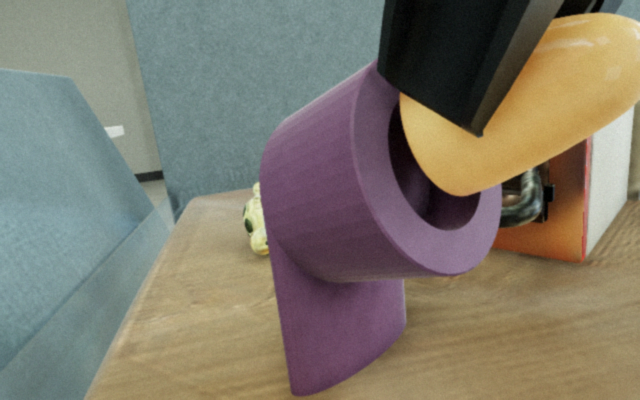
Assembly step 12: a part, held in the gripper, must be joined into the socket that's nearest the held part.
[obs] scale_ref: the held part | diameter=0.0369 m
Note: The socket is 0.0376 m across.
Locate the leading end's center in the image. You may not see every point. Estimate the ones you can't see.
(441, 128)

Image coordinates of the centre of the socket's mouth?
(439, 158)

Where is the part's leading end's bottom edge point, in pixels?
(464, 194)

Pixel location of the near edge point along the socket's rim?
(395, 176)

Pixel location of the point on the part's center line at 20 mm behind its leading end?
(517, 98)

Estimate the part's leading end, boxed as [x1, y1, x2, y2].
[395, 62, 480, 195]

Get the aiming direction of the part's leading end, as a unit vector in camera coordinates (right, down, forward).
[-0.62, 0.20, 0.76]

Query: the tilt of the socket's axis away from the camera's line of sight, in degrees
56

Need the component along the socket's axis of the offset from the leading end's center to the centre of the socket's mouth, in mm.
1.8

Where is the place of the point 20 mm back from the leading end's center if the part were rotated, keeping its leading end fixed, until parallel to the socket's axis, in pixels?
(516, 98)

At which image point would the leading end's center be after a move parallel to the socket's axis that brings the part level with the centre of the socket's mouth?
(436, 130)

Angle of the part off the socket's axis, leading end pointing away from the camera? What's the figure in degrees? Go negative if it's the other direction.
-2

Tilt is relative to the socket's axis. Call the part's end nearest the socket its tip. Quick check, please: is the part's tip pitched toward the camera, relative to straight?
Yes

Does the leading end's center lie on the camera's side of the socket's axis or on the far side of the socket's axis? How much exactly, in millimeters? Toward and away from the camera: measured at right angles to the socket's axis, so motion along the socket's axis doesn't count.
3.0 mm to the far side
